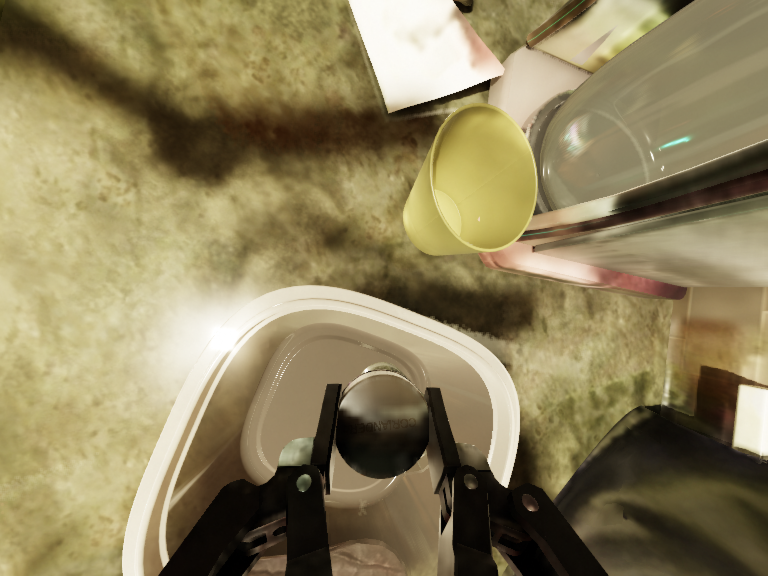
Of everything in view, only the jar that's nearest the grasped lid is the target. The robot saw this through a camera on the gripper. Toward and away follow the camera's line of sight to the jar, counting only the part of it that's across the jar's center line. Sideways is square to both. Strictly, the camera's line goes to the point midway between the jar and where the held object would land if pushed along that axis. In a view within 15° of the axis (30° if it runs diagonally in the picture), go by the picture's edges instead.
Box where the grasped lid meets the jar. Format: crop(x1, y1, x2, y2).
crop(260, 280, 520, 540)
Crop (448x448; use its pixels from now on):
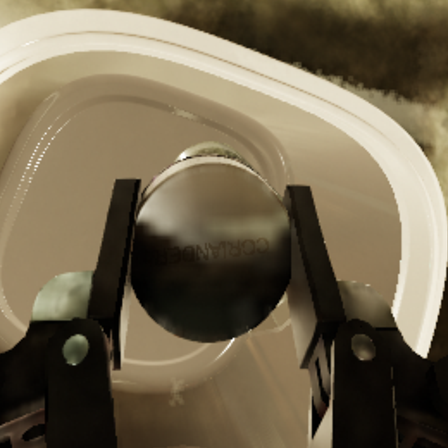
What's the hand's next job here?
Tilt the grasped lid's tail end 2.6 degrees right and 12.2 degrees away from the camera, pivoting on its leading end. Shift the grasped lid 0.009 m right and 0.025 m away from the camera. Then push it straight on.
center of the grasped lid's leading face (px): (207, 234)
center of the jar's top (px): (263, 275)
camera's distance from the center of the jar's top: 16.7 cm
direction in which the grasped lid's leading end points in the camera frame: [-0.08, 0.17, 0.98]
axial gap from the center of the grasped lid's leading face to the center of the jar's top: 0.008 m
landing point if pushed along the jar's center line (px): (202, 222)
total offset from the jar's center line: 0.026 m
